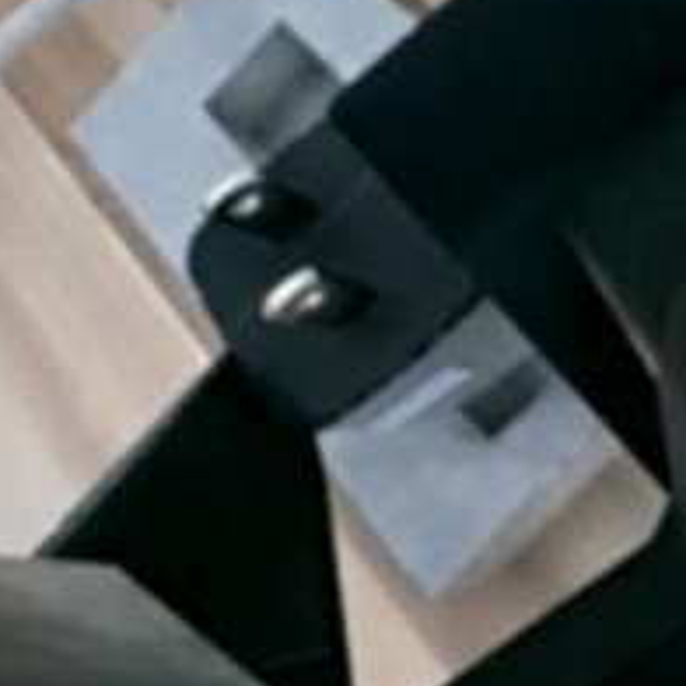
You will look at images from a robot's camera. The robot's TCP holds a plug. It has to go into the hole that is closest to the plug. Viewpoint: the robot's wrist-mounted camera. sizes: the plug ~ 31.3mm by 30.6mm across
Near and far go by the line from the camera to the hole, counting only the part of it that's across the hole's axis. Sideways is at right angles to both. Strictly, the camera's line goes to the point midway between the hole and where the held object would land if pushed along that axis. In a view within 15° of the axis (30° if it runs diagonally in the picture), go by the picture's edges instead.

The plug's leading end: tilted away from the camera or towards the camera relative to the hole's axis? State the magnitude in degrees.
Away, 3°
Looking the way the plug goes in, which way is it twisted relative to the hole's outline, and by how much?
Clockwise, 8°
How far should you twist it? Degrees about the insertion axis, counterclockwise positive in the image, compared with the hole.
+8
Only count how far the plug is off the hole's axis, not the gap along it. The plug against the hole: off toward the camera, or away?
away
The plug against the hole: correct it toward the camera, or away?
toward the camera
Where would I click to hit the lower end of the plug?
(437, 300)
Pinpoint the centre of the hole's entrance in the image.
(478, 314)
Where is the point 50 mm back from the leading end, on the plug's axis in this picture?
(273, 247)
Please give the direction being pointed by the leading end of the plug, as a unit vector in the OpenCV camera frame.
[0.33, 0.18, 0.93]
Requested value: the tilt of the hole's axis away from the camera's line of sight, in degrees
20°
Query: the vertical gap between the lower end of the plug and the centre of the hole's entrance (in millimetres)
13.0 mm
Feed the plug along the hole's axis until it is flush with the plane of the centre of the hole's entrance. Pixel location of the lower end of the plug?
(465, 312)
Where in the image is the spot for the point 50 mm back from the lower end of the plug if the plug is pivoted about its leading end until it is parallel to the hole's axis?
(262, 223)
